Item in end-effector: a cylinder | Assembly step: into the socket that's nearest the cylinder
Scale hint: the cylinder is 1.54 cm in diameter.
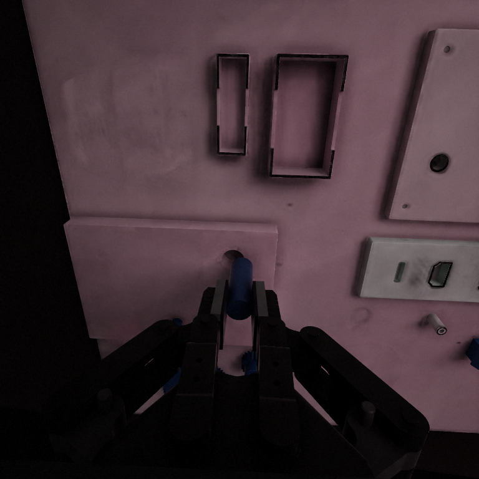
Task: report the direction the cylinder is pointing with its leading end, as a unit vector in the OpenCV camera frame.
[0.04, -0.43, 0.90]
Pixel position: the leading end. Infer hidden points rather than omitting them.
[242, 266]
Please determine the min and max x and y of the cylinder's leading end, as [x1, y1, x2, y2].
[231, 256, 252, 275]
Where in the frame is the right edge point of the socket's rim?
[244, 261]
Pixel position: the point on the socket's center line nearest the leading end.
[232, 263]
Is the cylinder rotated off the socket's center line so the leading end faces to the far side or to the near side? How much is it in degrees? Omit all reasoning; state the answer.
0°
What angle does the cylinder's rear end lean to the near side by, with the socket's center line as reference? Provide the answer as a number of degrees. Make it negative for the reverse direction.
0
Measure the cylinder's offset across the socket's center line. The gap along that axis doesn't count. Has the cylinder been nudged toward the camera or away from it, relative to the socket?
Away from it
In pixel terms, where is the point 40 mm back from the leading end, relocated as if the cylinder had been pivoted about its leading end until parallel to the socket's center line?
[239, 301]
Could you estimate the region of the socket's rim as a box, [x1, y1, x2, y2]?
[221, 250, 244, 269]
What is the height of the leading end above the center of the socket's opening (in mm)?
5.3 mm
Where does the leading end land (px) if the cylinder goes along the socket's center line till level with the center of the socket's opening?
[242, 262]
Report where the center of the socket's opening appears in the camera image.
[233, 260]
